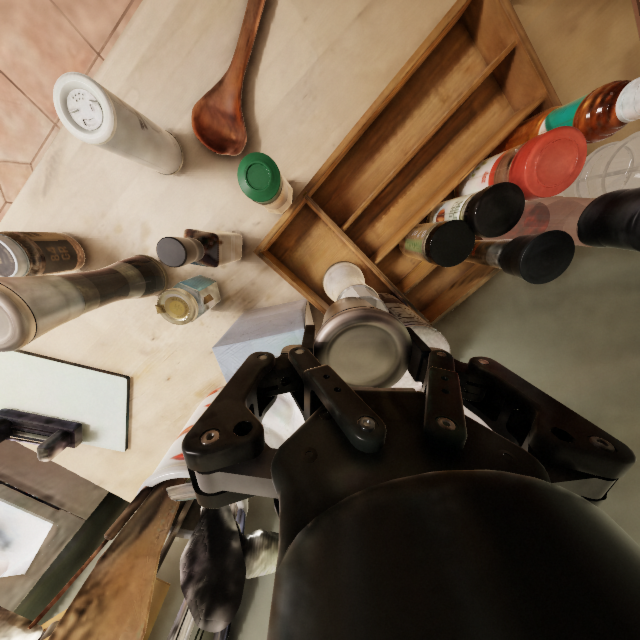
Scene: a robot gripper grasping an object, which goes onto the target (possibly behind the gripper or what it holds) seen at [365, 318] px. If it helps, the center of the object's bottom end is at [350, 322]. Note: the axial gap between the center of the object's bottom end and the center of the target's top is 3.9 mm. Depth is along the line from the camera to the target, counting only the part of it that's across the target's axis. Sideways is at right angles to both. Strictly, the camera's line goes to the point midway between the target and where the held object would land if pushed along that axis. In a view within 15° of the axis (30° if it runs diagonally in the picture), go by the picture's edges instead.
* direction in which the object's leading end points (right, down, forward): [0.00, -0.35, 0.94]
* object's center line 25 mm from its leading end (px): [354, 334]
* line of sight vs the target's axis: 24.1°
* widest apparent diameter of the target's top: 48 px
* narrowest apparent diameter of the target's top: 43 px

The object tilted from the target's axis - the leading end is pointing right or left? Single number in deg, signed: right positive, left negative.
+0.9
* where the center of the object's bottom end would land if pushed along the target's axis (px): [349, 321]
